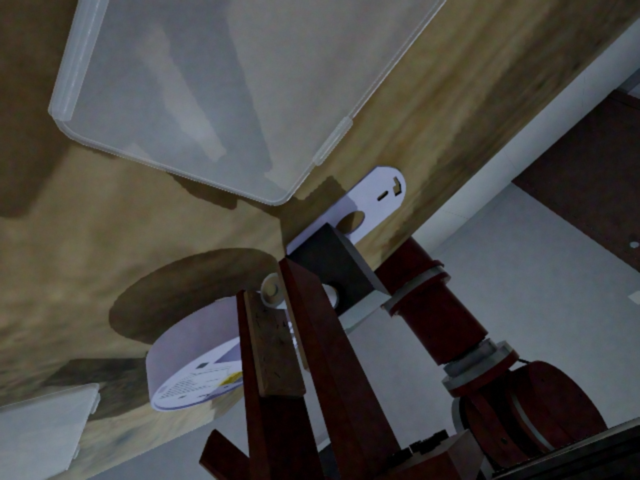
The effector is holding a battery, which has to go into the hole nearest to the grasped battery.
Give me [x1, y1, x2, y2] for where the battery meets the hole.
[290, 230, 390, 330]
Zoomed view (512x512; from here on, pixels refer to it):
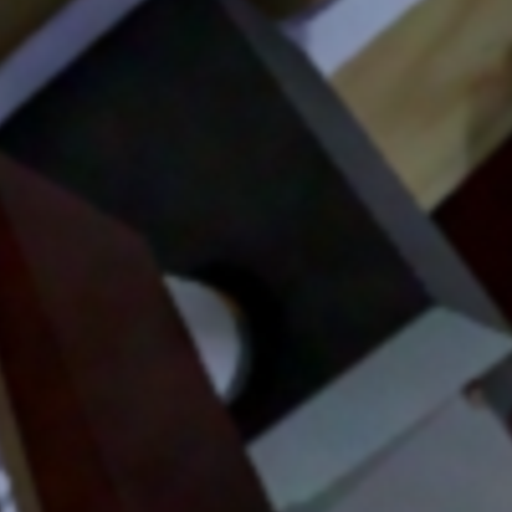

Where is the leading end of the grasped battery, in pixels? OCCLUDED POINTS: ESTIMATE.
(195, 350)

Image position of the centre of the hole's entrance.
(218, 328)

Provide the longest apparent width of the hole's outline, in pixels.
138

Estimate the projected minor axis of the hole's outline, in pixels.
122

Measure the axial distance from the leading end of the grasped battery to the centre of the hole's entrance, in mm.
4

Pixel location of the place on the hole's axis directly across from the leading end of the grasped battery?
(202, 324)

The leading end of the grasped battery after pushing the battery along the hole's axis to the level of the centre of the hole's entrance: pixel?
(212, 353)

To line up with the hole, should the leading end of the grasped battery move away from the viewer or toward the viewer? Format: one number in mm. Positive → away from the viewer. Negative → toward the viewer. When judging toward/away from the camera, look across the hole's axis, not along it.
0
